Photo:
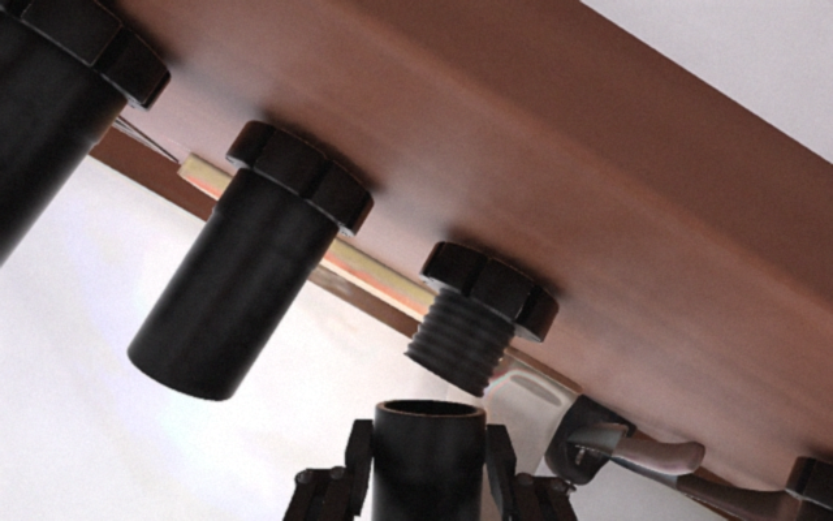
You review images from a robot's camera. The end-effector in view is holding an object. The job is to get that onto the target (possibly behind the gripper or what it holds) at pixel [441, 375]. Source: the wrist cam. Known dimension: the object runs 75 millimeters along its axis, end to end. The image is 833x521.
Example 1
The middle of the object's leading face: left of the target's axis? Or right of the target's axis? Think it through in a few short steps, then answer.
Leading end at (430, 407), target at (441, 375)
Gap along the axis ≈ 12.6 mm
Pushed straight on, it lands at (446, 378)
Its miss has a component of 5.2 px right
Scale that way ≈ 2.58 px/mm
Offset = 5.2 / 2.58 = 2.0 mm
Answer: Right
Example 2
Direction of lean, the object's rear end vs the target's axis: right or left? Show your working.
Leading end at (430, 407)
30 mm back along its center line: (426, 489)
If it were straight, that would be at (392, 478)
The difference has a component of 36.3 px right
At about 2.71 px/mm, that's 36.3 / 2.71 = 13.4 mm
Its rear end leans asin(13.4 / 30) = 27° that way, so its leading end points left
Answer: Right
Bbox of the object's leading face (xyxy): [375, 398, 486, 417]
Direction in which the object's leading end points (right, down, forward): [0.05, -0.98, 0.17]
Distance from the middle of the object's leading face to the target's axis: 2.0 mm
